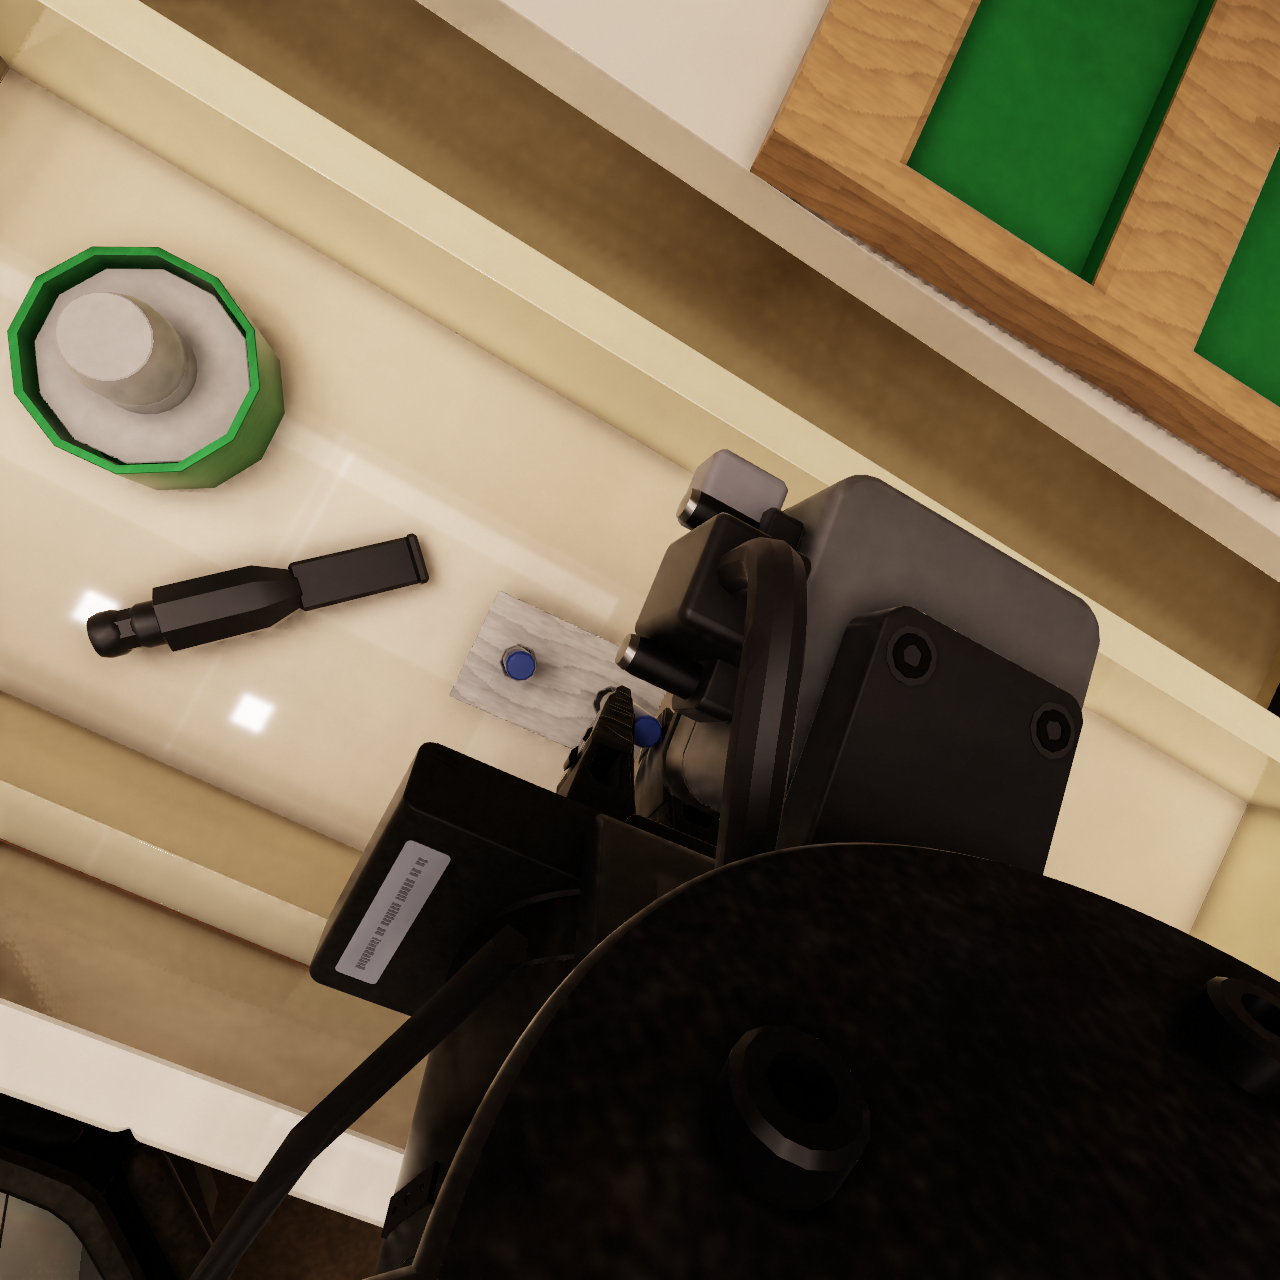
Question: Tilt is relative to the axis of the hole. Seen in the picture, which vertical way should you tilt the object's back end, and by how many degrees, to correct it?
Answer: Up, 3°
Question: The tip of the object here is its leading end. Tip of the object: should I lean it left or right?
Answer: Right.
